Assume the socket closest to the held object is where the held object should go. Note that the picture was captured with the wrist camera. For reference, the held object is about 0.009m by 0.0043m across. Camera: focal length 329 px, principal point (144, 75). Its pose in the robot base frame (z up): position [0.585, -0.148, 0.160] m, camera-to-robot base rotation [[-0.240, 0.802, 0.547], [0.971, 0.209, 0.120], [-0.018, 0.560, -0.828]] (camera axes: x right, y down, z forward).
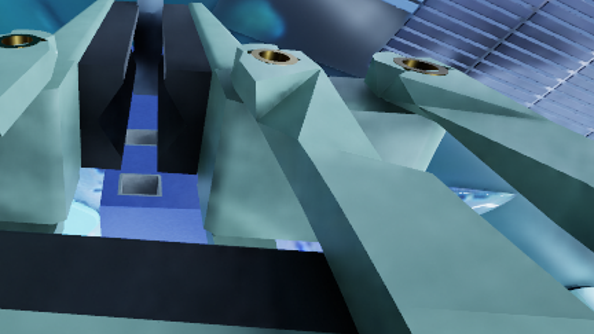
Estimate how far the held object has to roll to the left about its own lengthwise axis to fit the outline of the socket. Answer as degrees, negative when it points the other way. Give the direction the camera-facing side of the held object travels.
-2
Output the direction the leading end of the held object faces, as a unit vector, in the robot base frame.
[0.97, 0.20, 0.13]
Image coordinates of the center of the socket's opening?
(141, 137)
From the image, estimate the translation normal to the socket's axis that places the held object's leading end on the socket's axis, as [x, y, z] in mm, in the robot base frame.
[0.1, -0.7, -2.2]
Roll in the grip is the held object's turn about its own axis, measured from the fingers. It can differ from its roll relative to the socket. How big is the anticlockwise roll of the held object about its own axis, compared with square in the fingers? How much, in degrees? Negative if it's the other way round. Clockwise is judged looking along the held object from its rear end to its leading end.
0
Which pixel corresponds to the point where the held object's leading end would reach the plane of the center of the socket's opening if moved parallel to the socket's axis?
(143, 141)
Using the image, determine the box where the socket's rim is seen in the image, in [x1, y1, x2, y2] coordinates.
[124, 129, 157, 145]
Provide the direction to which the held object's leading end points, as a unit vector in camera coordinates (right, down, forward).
[-0.04, 0.90, 0.44]
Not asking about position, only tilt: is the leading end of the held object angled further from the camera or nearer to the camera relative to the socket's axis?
nearer
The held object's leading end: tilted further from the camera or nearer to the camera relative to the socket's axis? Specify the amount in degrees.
nearer, 8 degrees
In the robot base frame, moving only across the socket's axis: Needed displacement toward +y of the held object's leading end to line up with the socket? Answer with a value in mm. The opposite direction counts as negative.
-0.7
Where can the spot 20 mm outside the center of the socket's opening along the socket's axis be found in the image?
(143, 94)
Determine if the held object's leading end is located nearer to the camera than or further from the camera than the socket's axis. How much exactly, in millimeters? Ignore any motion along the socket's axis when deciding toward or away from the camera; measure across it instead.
nearer, 2.2 mm
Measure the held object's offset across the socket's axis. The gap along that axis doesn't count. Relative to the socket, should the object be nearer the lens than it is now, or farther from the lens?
Farther
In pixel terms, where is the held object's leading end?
(145, 92)
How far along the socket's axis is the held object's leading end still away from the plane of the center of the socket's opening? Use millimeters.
22.8 mm
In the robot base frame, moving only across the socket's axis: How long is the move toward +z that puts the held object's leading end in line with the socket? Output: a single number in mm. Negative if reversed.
-2.2
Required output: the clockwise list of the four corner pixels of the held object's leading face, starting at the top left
(134, 88), (158, 90), (158, 96), (133, 94)
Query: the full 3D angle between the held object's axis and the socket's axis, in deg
8 degrees
